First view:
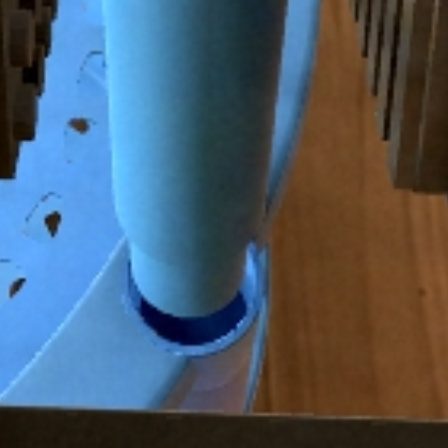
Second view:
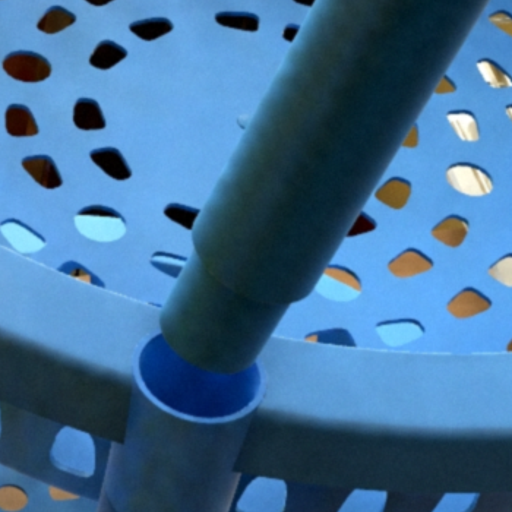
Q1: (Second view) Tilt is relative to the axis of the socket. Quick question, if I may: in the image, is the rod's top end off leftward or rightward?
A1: It is off 12° rightward.
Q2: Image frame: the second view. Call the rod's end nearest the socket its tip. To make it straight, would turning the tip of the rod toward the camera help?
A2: No
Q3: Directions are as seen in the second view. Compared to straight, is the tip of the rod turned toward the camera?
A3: Yes
